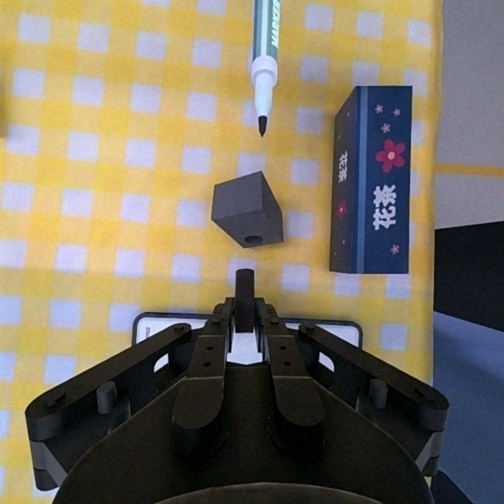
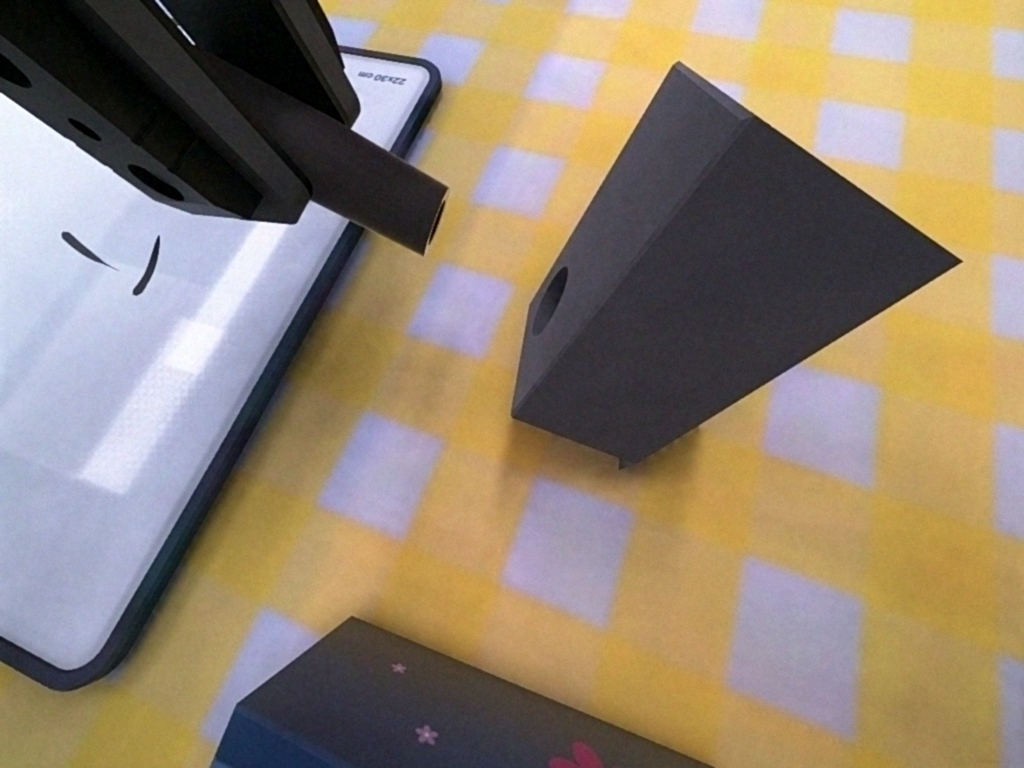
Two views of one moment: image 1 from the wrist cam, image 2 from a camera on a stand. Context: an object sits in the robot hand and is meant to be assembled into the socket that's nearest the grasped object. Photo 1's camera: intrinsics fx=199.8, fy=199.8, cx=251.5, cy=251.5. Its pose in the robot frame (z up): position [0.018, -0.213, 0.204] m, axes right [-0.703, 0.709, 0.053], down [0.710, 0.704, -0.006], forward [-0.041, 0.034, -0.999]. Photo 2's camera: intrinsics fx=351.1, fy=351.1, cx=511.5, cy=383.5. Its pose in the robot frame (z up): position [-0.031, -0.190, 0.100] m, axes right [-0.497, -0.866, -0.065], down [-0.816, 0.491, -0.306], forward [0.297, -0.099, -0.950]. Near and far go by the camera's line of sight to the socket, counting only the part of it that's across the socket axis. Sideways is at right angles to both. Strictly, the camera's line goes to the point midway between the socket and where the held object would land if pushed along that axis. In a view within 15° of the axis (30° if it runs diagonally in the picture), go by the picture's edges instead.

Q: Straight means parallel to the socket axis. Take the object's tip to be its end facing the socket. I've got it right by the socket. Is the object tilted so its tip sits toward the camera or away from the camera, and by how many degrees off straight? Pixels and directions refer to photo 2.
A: Tip away from the camera, 4.7°
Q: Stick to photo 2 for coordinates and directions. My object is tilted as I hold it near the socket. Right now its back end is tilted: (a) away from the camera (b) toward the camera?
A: b
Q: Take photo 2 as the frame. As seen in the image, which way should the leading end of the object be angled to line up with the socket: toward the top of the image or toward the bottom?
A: top
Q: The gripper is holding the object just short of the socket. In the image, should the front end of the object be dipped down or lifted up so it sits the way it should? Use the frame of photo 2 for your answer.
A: up
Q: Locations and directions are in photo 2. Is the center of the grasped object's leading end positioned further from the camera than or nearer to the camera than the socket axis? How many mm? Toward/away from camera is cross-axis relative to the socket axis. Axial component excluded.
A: 5 mm further
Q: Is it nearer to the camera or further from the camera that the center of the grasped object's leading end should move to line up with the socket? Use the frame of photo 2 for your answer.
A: Nearer
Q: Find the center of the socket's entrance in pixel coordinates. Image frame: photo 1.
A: (253, 239)
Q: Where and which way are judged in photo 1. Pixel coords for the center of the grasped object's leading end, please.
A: (244, 271)
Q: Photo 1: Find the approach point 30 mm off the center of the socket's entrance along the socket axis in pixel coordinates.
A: (253, 273)
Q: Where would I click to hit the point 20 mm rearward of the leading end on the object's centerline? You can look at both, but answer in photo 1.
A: (244, 295)
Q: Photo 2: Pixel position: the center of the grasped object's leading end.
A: (438, 223)
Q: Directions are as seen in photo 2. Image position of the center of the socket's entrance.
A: (549, 301)
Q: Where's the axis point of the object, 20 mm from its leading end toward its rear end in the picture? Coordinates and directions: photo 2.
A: (342, 171)
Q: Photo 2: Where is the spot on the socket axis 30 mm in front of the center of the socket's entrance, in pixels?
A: (417, 239)
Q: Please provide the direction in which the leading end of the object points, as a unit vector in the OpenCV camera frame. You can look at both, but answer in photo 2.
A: [0.88, 0.36, 0.31]
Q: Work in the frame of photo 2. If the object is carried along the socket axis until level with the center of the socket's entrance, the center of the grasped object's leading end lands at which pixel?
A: (554, 279)
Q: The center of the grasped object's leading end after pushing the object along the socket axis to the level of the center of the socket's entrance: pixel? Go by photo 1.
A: (245, 240)
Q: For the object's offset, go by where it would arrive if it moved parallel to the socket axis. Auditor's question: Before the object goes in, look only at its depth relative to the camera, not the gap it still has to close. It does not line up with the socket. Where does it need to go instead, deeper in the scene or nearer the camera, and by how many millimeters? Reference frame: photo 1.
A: Nearer the camera, 2 mm
